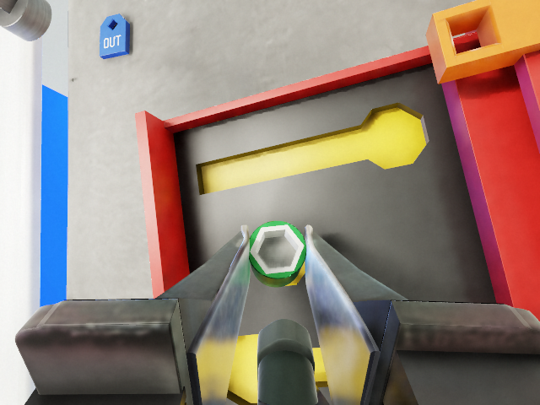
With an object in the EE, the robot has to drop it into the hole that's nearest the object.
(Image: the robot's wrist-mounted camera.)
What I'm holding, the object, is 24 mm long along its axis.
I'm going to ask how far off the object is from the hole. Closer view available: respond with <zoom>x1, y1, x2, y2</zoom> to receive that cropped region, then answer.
<zoom>230, 210, 350, 330</zoom>
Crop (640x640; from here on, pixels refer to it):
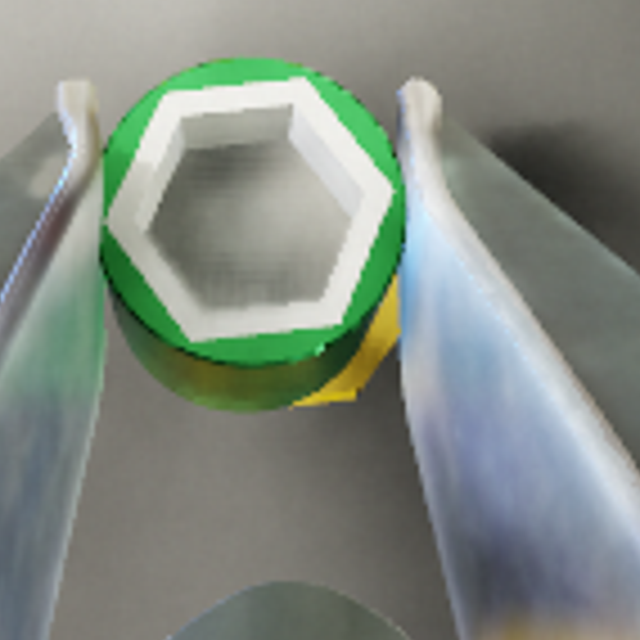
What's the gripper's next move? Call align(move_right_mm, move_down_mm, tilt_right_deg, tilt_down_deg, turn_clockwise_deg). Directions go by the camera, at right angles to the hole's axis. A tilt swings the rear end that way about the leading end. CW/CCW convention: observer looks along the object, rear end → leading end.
align(0.6, -0.5, -15, 16, 0)
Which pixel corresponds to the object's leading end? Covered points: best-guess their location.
(244, 276)
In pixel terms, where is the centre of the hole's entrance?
(274, 263)
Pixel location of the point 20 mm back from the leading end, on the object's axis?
(248, 219)
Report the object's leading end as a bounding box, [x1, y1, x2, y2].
[110, 146, 378, 413]
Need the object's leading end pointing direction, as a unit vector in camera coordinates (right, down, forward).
[0.00, 0.37, 0.93]
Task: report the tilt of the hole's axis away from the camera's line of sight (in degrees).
14°
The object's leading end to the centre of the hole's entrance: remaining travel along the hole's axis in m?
Unclear when looking along the axis: probably 0.005 to 0.021 m. A look from the side would help.
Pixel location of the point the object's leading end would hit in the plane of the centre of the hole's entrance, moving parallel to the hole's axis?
(267, 269)
